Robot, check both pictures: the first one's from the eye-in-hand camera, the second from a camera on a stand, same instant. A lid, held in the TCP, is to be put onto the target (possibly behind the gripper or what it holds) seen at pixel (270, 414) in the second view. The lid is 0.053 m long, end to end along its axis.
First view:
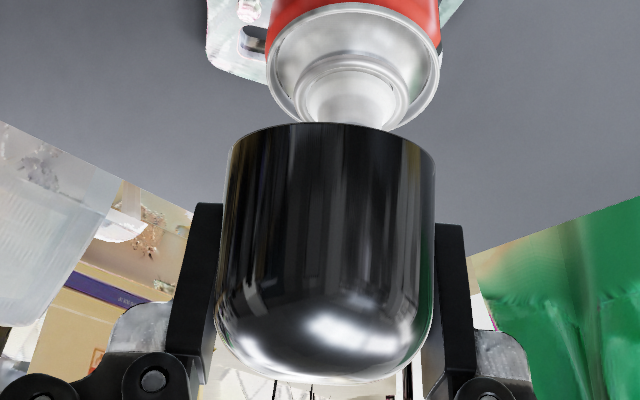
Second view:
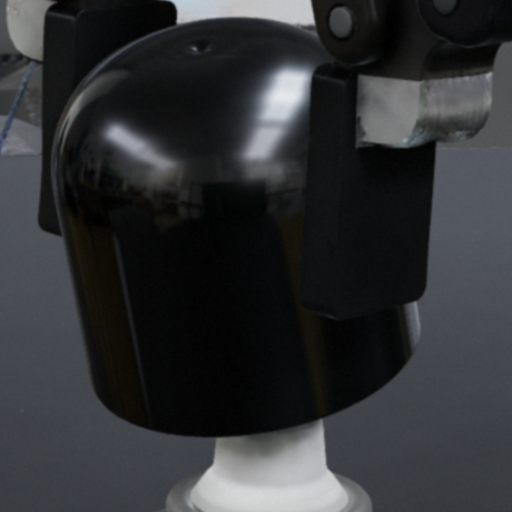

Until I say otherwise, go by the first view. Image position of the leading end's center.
(331, 168)
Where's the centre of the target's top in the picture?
(348, 142)
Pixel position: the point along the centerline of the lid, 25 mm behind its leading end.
(324, 263)
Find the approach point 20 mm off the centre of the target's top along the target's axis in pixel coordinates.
(346, 204)
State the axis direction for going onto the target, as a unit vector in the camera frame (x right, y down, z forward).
[0.06, -0.83, 0.56]
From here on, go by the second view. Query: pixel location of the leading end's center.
(254, 350)
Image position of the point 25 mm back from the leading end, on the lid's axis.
(229, 210)
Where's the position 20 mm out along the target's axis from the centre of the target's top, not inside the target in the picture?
(273, 293)
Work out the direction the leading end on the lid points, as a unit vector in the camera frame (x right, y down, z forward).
[0.17, 0.88, 0.44]
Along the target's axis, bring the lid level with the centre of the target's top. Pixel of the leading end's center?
(253, 407)
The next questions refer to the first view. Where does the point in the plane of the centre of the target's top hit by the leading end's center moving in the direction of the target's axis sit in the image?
(333, 139)
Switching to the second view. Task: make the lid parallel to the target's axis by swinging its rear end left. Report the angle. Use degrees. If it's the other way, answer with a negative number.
-10
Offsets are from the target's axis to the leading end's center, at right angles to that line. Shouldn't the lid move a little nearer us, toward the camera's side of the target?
Yes
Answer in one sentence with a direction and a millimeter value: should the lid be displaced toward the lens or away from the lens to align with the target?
It should be displaced 3.2 mm toward the lens.
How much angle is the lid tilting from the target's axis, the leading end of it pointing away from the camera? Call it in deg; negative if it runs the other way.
11
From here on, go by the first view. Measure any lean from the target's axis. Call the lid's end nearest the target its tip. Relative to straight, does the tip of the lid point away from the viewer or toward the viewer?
toward
